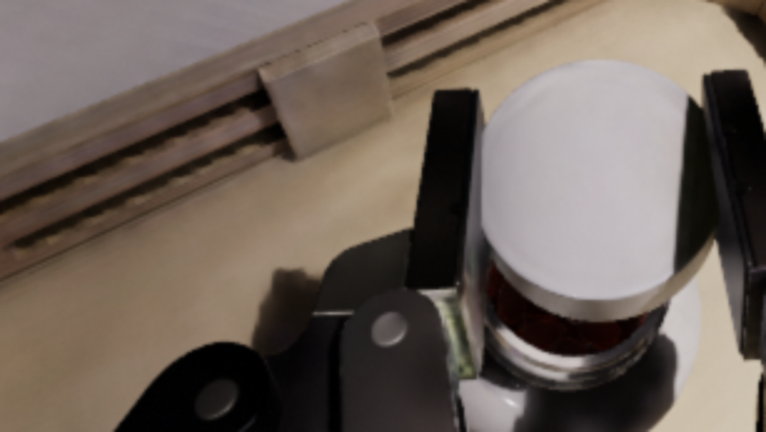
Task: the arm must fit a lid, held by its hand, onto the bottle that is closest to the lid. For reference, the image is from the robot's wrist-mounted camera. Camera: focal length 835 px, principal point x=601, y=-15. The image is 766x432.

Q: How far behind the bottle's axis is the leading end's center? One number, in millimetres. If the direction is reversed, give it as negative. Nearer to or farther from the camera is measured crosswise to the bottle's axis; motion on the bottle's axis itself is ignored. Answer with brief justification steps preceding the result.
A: Leading end at x=599, y=196, bottle at x=573, y=260
Gap along the axis ≈ 12.4 mm
Pushed straight on, it lands at x=592, y=222
Its miss has a component of 42.1 px away from the viewer
Scale that way ≈ 5.61 px/mm
Offset = 42.1 / 5.61 = 7.5 mm
So: 7.5
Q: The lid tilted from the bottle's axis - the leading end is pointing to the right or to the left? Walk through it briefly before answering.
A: Leading end at x=599, y=196
10 mm back along its center line: x=598, y=172
If it were straight, that would be at x=606, y=171
The difference has a component of 8.5 px to the left
At about 6.4 px/mm, that's 8.5 / 6.4 = 1.3 mm
Its top leans asin(1.3 / 10) = 7° that way, so its leading end points to the right
So: Right
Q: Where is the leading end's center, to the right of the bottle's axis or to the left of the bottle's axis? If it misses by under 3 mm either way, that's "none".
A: none
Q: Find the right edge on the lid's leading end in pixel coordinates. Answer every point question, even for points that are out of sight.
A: x=718, y=225
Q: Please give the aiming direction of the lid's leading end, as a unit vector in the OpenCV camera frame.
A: [0.03, 0.58, 0.81]
